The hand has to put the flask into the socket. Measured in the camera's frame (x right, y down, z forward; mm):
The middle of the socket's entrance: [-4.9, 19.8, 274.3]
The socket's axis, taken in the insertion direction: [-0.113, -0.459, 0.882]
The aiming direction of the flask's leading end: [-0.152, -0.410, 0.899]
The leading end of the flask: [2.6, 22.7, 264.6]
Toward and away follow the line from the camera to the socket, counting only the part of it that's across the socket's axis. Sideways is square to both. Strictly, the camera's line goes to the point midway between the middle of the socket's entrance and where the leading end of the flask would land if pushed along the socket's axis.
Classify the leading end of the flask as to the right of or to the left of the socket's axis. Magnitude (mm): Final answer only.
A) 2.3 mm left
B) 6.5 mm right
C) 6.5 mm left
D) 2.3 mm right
B
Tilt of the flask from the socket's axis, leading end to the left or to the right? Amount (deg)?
3 degrees left
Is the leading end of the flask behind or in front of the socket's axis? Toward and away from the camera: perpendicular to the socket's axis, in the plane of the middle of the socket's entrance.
In front
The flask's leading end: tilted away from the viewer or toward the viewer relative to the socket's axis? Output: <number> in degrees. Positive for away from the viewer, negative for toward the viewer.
2
